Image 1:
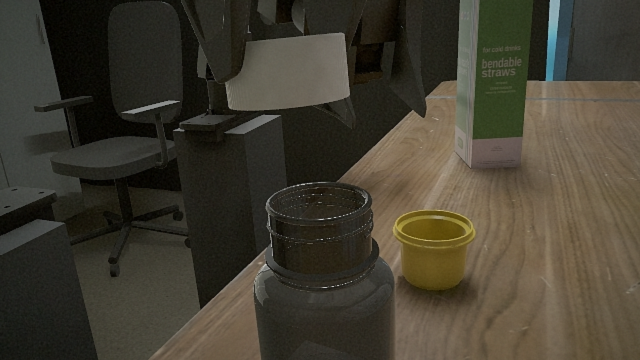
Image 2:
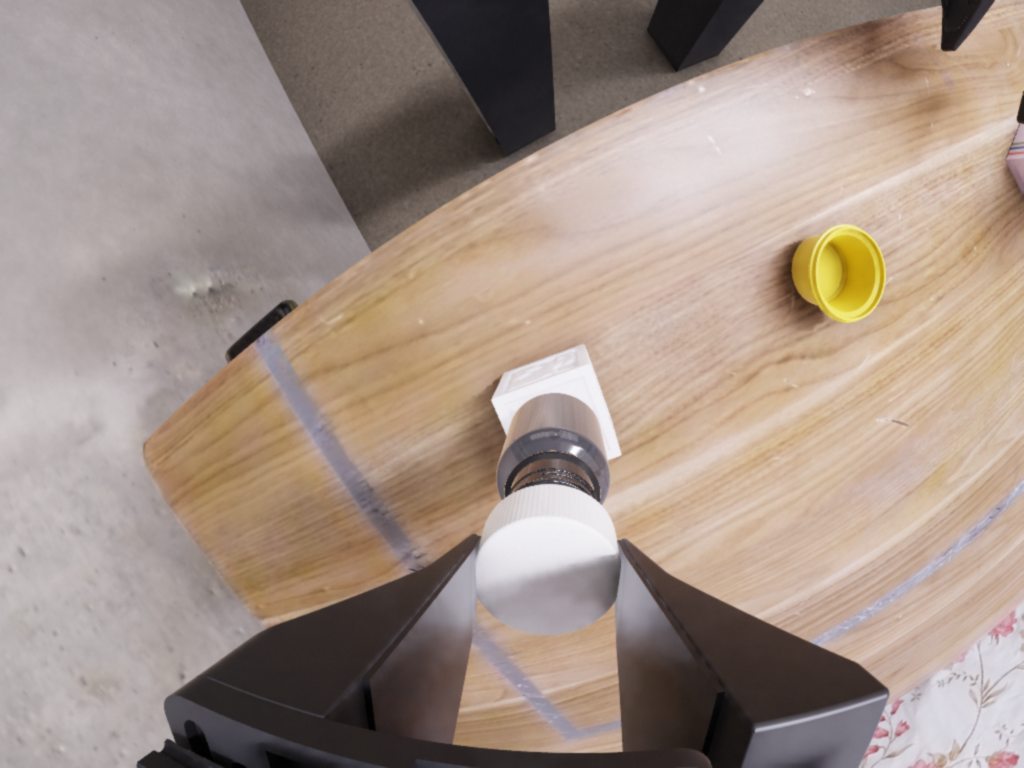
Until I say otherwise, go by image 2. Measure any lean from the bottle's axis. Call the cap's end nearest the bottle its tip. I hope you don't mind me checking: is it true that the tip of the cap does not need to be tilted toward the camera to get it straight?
No
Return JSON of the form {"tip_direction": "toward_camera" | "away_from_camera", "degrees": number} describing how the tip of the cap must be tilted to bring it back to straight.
{"tip_direction": "toward_camera", "degrees": 4.4}
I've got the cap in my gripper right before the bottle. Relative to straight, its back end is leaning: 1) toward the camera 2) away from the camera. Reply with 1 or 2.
1
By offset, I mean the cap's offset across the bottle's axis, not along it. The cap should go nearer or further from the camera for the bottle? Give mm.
Further, 11.7 mm.
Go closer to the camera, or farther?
Farther.
